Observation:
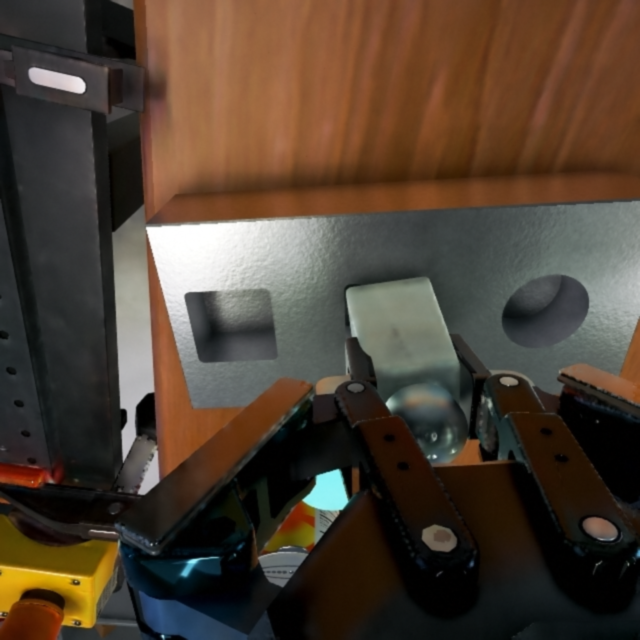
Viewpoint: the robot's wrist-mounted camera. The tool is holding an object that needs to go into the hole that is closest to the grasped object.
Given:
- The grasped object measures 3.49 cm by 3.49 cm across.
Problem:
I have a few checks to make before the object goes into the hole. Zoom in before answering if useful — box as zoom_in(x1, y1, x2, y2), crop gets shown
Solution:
zoom_in(200, 190, 530, 520)
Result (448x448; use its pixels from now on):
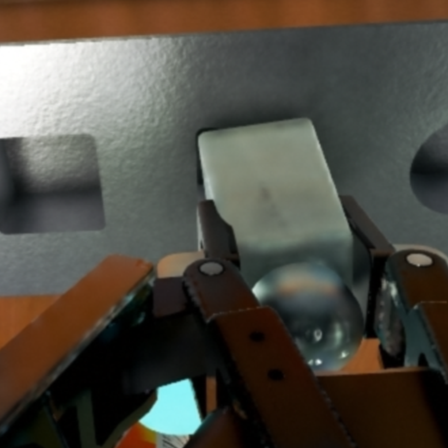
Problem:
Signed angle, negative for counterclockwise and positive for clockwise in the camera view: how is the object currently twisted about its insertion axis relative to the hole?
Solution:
-5°
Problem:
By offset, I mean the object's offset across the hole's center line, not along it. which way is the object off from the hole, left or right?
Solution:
right
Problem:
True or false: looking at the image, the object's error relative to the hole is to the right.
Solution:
True
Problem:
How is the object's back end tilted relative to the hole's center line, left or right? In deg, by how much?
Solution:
right, 1 degree
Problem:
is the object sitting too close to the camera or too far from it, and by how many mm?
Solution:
too close to the camera, 3.0 mm
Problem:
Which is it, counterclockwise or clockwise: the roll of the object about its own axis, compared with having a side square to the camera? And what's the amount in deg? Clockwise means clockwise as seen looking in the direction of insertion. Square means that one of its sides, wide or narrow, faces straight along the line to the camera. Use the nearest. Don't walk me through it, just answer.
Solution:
clockwise, 10 degrees
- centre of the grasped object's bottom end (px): (257, 172)
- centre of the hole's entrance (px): (254, 176)
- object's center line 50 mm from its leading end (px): (288, 271)
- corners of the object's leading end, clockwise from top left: (196, 131), (310, 114), (314, 209), (209, 224)
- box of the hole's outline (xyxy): [195, 122, 315, 226]
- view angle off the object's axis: 31 degrees
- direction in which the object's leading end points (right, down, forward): [-0.02, -0.50, 0.86]
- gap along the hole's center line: 2.7 mm
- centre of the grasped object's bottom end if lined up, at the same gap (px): (255, 181)
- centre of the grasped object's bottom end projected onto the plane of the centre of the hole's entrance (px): (256, 168)
